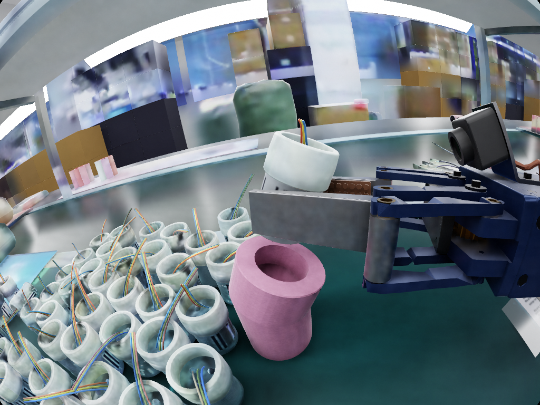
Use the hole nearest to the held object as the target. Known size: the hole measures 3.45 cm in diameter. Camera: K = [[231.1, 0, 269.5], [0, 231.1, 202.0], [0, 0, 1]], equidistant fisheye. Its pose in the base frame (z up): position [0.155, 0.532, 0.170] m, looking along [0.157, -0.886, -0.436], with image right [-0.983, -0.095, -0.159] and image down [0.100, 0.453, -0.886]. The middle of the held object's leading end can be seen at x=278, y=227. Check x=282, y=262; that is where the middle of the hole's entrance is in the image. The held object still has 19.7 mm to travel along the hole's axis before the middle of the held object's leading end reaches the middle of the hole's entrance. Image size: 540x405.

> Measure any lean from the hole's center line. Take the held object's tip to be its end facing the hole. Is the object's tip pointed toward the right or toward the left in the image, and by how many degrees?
Toward the left, 2°
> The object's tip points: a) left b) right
a
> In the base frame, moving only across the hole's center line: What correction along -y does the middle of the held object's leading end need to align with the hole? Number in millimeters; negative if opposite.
-6
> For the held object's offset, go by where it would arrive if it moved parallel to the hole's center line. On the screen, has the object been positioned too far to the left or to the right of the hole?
It has been positioned too far to the left.
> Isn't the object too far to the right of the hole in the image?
No
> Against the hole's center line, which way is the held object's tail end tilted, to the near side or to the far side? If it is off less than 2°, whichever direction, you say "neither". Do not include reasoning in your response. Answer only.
neither
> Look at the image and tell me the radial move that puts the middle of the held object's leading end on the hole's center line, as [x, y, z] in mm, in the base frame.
[-7.6, 5.9, -2.8]
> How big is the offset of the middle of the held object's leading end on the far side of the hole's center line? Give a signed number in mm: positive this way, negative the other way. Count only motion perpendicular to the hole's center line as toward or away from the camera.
5
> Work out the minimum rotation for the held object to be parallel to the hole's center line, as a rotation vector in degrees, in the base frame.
[1, 2, 0]
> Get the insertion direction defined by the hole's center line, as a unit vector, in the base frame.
[0.39, 0.07, -0.92]
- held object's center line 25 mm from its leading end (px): x=291, y=189
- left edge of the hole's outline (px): x=255, y=252
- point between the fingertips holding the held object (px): x=274, y=201
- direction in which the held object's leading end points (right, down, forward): [-0.27, 0.87, 0.42]
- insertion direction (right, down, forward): [-0.25, 0.88, 0.40]
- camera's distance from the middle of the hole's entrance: 14.3 cm
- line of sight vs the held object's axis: 60°
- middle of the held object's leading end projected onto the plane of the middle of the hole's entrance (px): x=270, y=253
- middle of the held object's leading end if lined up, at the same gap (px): x=291, y=235
